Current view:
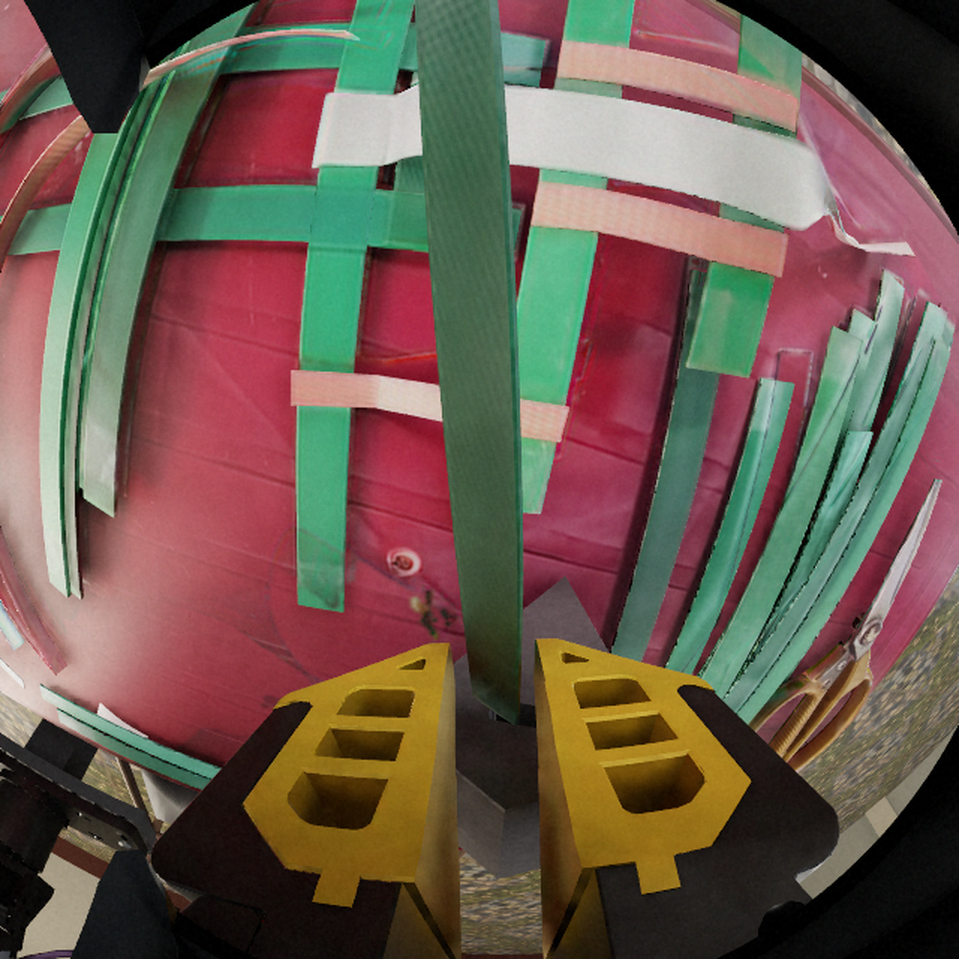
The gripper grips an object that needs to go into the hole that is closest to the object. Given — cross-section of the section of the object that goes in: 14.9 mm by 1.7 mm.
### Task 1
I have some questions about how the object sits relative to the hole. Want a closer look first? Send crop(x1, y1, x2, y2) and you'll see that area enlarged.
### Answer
crop(340, 520, 650, 830)
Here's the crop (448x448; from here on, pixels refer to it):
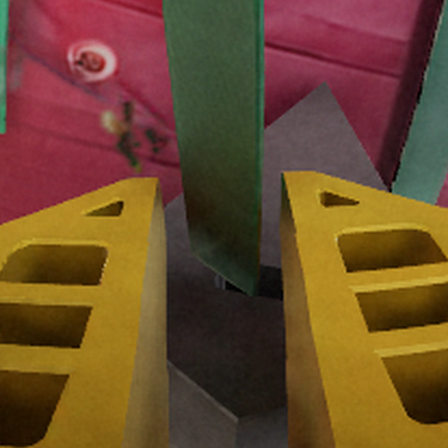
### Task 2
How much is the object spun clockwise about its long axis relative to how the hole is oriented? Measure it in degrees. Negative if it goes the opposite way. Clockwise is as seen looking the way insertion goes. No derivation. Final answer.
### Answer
31
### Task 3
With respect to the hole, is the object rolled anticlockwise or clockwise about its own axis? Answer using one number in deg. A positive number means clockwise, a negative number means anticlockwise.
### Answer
31
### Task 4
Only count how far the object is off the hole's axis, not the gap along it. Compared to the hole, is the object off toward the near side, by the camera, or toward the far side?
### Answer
Toward the near side, 4.7 mm.
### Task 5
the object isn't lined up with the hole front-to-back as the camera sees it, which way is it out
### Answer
forward, toward the camera
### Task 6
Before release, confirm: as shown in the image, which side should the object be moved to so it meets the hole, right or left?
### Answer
Right
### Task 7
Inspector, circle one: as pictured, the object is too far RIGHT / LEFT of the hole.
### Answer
Left
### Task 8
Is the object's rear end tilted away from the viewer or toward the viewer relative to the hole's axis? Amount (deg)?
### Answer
5° toward
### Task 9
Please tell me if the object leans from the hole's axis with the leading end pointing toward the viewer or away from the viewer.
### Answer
away
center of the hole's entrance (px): (276, 283)
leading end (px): (223, 274)
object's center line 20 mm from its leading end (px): (216, 191)
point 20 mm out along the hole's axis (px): (286, 199)
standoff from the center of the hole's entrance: 0.70 cm
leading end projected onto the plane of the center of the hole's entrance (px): (222, 301)
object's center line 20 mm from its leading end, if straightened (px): (227, 182)
